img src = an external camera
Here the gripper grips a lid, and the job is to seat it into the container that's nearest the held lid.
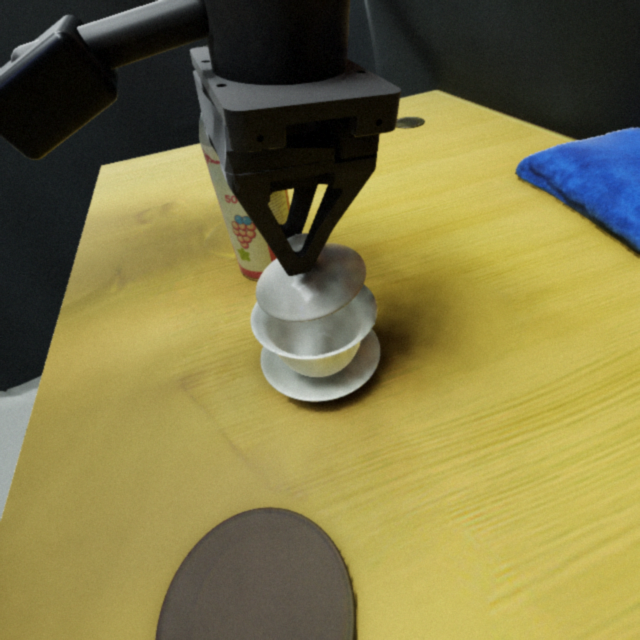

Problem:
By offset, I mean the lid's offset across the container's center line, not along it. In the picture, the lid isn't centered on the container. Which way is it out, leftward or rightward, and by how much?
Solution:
Rightward, 1.0 mm
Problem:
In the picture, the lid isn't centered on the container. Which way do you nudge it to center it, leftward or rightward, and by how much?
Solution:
Leftward, 1.0 mm
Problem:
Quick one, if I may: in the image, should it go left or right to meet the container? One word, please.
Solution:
left
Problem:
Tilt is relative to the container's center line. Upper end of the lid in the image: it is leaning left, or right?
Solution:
left
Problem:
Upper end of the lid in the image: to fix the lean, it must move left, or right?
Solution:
right
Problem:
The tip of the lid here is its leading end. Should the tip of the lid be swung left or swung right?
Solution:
It should be swung left.
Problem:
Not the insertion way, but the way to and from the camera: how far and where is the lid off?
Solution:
4.7 mm too far from the camera
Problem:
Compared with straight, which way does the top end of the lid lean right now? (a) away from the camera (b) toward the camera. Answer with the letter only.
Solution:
b
